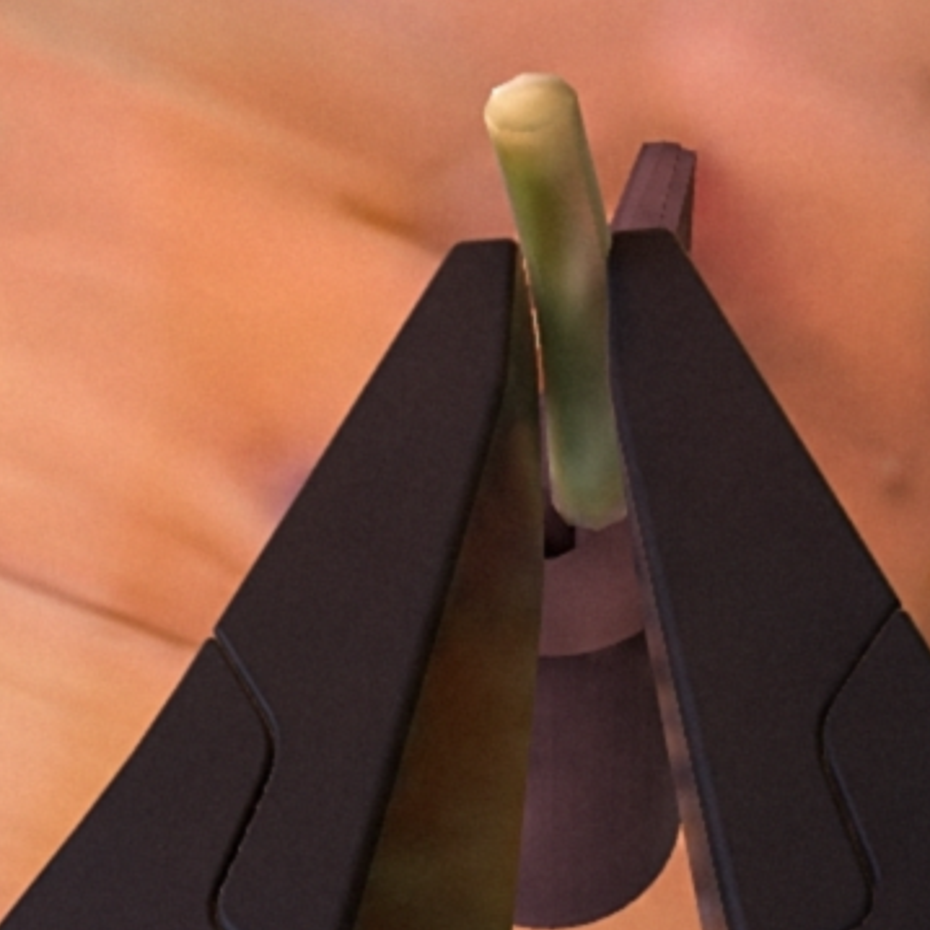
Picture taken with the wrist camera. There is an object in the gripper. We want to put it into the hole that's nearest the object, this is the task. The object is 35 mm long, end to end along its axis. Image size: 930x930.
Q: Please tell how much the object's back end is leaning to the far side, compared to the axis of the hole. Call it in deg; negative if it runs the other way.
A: -1

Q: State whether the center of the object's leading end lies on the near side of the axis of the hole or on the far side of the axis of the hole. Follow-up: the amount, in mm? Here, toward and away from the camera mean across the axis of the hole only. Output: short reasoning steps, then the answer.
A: Leading end at (592,500), hole at (542,522)
Gap along the axis ≈ 6.6 mm
Pushed straight in, it lands at (591,563)
Its miss has a component of 39.0 px to the near side
Scale that way ≈ 11.66 px/mm
Offset = 39.0 / 11.66 = 3.3 mm
Answer: near side, 3.3 mm

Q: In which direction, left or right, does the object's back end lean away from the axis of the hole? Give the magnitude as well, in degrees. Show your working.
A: Leading end at (592,500)
30 mm back along its center line: (540,160)
If it were straight, that would be at (600,154)
The difference has a component of 59.5 px left
At about 17.25 px/mm, that's 59.5 / 17.25 = 3.4 mm
Its back end leans asin(3.4 / 30) = 7° that way, so its leading end points right
Answer: left, 7 degrees
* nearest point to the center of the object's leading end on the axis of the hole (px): (542,459)
